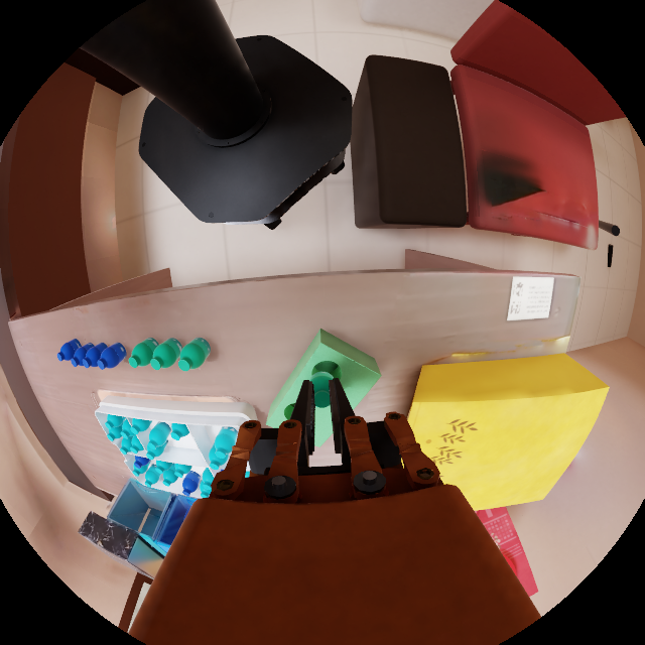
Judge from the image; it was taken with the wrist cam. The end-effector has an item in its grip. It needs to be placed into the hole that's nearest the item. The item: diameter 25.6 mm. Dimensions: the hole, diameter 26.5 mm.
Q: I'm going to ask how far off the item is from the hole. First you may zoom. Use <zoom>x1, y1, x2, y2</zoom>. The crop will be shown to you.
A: <zoom>260, 320, 380, 440</zoom>
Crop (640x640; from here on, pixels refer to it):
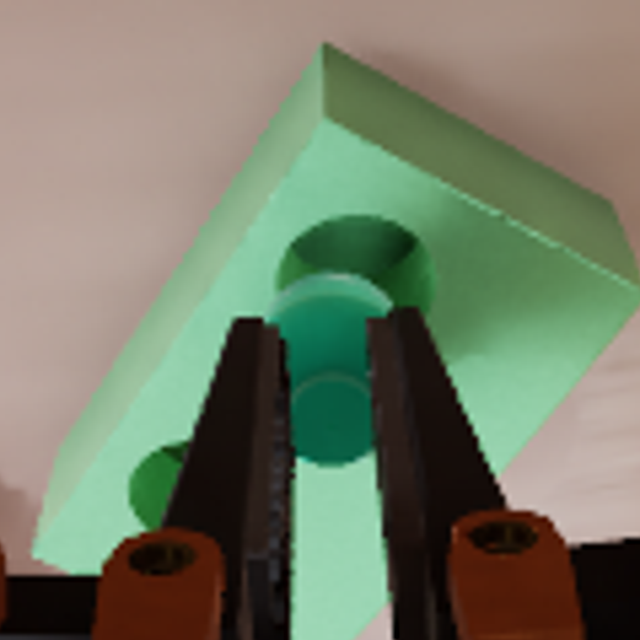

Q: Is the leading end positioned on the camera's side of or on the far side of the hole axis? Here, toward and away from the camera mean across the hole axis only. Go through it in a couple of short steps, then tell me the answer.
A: Leading end at [331, 339], hole at [356, 285]
Gap along the axis ≈ 4.3 mm
Pushed straight in, it lands at [331, 326]
Its miss has a component of 39.9 px away from the camera
Scale that way ≈ 5.08 px/mm
Offset = 39.9 / 5.08 = 7.9 mm
Answer: far side

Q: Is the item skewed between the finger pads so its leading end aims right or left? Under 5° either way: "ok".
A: ok

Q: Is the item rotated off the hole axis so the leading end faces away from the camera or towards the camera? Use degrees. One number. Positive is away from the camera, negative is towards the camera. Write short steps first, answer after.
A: If it were straight, the item would be seen about 34° from end-on
It's seen about 17° from end-on
Its rear end leans 34 - 17 = 17° towards the camera, so its leading end points away from the camera
Answer: 17

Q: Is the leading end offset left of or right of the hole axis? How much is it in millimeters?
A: 4.3 mm left
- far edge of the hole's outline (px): [357, 351]
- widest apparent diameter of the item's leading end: 144 px
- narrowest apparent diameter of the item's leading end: 136 px
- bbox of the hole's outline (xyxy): [275, 215, 436, 351]
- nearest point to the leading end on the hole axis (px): [356, 298]
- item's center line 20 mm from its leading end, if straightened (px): [332, 412]
